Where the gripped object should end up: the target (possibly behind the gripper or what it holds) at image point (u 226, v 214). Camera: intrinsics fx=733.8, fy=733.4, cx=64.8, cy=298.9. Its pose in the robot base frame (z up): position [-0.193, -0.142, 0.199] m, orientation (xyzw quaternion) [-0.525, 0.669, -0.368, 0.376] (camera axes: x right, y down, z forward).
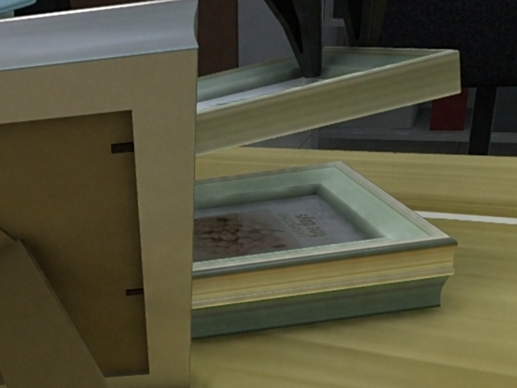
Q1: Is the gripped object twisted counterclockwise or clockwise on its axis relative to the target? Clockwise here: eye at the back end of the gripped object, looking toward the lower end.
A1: Counterclockwise
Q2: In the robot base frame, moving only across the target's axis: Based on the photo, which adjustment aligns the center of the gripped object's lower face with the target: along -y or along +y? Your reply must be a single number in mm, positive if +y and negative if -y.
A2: -5
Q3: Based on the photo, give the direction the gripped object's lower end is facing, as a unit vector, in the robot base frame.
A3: [-0.12, -0.09, -0.99]
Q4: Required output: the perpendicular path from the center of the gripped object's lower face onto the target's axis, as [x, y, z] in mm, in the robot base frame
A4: [-4.0, -4.6, 0.0]
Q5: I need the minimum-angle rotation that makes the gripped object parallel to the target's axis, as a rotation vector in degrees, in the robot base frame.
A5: [5, -7, 0]
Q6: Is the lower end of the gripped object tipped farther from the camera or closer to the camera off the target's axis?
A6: Closer
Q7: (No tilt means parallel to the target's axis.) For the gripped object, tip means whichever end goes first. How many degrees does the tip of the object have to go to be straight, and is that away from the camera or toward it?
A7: 5°, away from the camera
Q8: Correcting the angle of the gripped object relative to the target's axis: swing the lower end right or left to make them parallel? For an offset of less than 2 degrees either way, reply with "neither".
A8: Left
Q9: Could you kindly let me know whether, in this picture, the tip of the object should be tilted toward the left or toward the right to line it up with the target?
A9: The tip should be tilted toward the left.
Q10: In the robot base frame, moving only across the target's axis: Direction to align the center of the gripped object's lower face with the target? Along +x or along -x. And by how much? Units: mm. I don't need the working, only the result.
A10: -x, 4 mm
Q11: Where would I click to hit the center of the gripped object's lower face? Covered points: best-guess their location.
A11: x=214, y=125
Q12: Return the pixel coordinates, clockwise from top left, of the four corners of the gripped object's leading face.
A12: x=38, y=147, x=330, y=77, x=460, y=93, x=51, y=191
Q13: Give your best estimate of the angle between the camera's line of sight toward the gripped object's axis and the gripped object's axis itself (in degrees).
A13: 81 degrees
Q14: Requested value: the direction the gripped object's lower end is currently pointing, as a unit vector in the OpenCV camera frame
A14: [0.22, 0.91, 0.34]
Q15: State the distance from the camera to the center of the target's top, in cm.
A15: 43.7 cm
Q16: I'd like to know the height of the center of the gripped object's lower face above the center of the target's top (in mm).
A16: 52 mm
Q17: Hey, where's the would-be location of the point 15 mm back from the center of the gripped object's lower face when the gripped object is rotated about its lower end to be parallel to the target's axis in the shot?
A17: x=213, y=97
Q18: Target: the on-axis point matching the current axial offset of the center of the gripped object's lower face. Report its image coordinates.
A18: x=224, y=125
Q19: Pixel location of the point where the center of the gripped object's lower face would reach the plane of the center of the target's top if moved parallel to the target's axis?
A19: x=216, y=213
